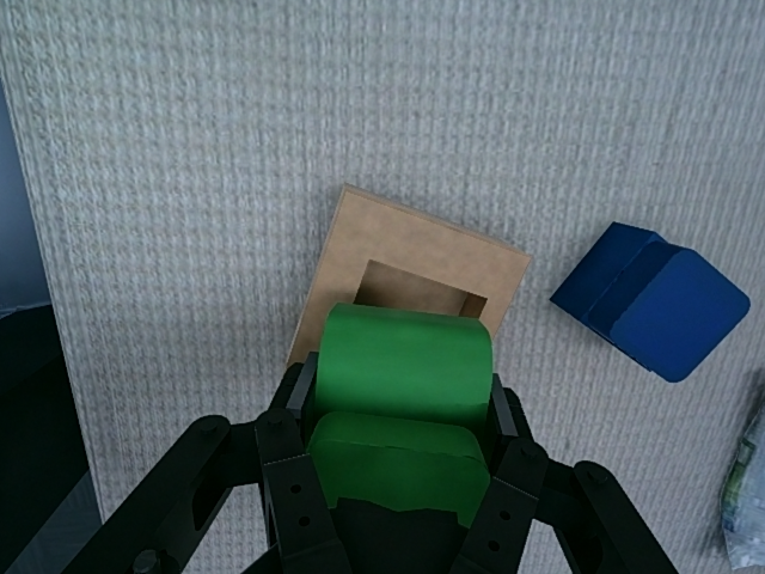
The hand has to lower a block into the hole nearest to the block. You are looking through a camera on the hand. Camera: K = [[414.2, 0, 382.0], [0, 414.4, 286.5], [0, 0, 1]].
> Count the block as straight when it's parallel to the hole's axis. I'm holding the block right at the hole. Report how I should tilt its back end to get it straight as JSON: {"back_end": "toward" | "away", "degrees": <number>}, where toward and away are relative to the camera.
{"back_end": "away", "degrees": 11}
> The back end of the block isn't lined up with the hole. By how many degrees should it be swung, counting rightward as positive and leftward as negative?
+4°
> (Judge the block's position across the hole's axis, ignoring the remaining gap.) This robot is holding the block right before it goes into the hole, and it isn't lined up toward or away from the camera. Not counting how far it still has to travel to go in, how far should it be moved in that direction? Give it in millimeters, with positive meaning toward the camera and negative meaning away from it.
+1.5 mm
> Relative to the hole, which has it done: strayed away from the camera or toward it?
away
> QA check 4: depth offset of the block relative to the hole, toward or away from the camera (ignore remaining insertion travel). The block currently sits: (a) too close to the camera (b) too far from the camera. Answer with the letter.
b
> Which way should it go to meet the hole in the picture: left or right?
Right
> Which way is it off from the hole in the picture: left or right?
Left
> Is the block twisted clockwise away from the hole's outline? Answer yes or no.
No
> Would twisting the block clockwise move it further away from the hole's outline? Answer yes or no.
No
